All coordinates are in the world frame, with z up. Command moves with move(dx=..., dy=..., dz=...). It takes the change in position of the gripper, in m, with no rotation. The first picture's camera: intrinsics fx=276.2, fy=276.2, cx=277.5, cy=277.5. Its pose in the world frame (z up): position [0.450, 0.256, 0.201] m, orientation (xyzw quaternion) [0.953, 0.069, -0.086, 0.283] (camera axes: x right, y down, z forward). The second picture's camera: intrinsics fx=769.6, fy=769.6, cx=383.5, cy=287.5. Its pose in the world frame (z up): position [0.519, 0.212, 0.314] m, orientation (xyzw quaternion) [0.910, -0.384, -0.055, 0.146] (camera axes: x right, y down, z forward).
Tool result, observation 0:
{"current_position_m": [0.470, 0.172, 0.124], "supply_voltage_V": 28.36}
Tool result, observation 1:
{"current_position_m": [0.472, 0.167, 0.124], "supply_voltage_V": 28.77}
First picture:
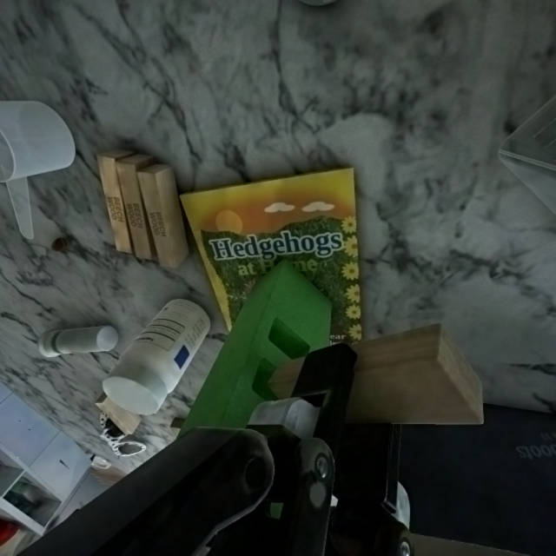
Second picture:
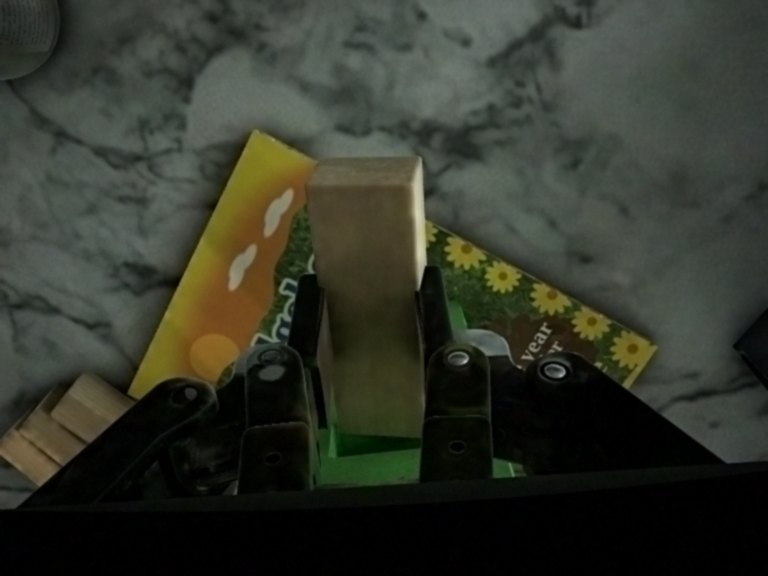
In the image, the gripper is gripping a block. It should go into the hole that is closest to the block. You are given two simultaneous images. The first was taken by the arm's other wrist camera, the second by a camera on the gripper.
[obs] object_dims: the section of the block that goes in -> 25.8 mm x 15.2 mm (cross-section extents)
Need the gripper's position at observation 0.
[0.470, 0.172, 0.124]

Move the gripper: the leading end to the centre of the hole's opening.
move(dx=-0.005, dy=-0.004, dz=-0.003)
